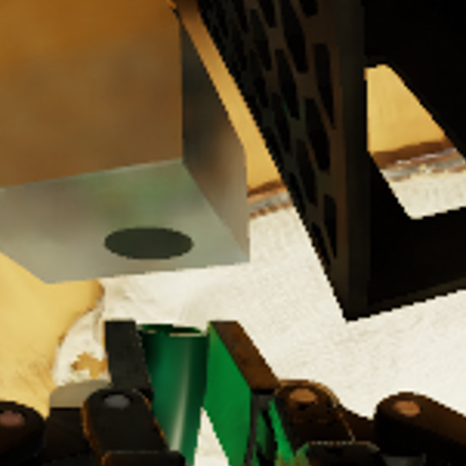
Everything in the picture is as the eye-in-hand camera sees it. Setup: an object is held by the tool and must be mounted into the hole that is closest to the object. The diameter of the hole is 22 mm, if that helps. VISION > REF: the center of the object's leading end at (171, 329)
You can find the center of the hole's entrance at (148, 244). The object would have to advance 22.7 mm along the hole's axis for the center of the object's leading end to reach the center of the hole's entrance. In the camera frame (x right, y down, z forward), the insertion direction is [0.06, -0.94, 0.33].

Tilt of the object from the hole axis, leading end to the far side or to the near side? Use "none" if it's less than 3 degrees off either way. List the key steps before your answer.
If it were straight, the object would be seen about 74° from end-on
It's seen about 98° from end-on
Its back end leans 98 - 74 = 24° to the far side, so its leading end points to the near side
Answer: Near side

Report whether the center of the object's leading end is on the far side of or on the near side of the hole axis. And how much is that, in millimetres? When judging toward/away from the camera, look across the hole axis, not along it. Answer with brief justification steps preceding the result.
Leading end at (171, 329), hole at (148, 244)
Gap along the axis ≈ 22.7 mm
Pushed straight in, it lands at (172, 236)
Its miss has a component of 7.8 px to the near side
Scale that way ≈ 1.58 px/mm
Offset = 7.8 / 1.58 = 4.9 mm
Answer: 4.9 mm to the near side

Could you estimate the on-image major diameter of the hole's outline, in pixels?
89

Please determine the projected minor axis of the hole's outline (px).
33

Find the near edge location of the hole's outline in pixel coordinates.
(148, 226)

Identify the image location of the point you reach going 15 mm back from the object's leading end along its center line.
(165, 393)

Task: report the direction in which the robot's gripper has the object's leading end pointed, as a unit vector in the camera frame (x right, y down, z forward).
[0.07, -0.99, -0.08]

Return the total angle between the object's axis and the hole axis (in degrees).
24
